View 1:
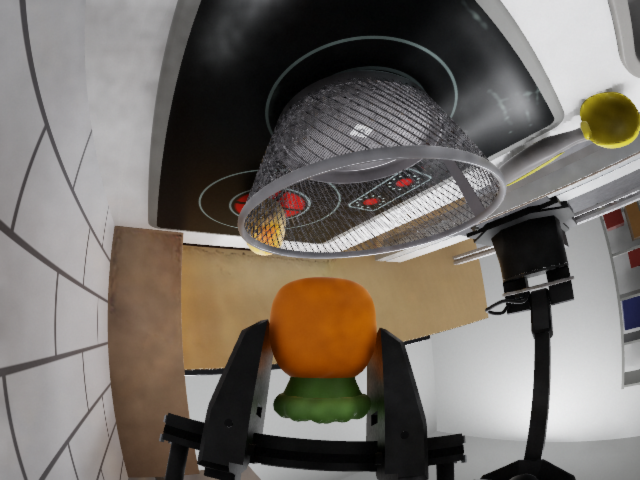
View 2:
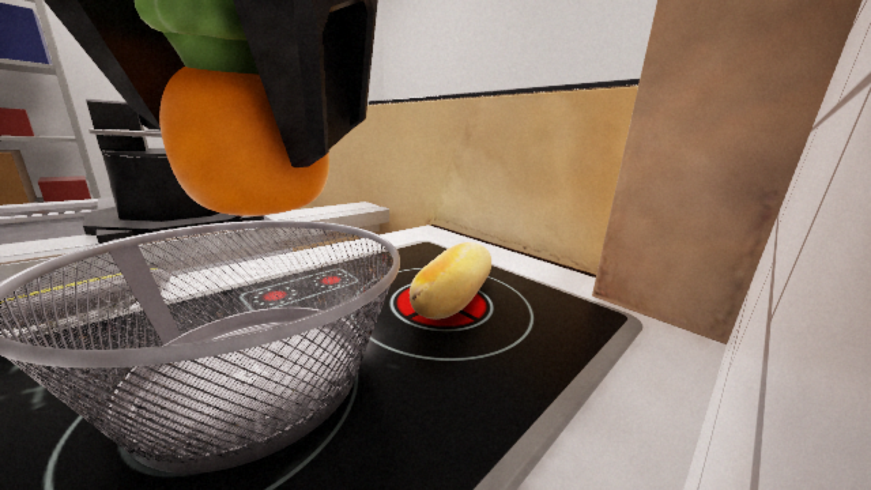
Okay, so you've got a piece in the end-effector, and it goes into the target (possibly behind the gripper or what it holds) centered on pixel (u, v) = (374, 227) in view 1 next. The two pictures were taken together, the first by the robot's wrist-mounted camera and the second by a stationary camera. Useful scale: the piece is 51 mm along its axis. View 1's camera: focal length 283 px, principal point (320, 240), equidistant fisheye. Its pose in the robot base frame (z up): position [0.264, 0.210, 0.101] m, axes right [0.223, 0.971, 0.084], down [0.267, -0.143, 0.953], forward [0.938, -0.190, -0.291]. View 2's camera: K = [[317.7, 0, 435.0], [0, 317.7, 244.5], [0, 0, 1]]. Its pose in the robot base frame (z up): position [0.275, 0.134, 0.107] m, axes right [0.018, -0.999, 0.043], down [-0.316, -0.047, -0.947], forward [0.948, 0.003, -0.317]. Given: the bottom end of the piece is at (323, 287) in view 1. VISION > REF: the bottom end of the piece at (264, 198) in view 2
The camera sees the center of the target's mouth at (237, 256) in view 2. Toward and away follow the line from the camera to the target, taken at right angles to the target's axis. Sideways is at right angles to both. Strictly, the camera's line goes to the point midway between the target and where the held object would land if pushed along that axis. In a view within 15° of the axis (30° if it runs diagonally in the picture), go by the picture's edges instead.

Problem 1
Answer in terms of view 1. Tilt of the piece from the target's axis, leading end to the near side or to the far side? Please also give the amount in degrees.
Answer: far side, 10°

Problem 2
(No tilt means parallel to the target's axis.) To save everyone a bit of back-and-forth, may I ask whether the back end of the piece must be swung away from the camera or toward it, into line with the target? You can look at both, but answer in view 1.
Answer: Away

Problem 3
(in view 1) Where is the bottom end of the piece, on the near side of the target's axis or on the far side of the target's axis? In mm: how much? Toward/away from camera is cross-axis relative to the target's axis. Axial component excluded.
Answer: near side, 15 mm

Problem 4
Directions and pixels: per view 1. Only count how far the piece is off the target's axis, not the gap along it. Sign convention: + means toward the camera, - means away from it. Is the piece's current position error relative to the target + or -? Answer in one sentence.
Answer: The error is +.

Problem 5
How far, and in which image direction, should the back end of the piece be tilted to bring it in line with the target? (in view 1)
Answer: 4° to the right

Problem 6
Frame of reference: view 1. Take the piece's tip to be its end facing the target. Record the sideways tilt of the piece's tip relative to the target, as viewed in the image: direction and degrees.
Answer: Right, 4°
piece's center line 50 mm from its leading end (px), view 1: (322, 417)
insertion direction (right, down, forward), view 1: [-0.08, -0.95, 0.29]
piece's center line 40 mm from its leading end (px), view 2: (237, 46)
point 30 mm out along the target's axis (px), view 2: (224, 178)
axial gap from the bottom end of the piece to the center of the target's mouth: 27 mm
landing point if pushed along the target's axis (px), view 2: (274, 278)
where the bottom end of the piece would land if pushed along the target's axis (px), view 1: (317, 222)
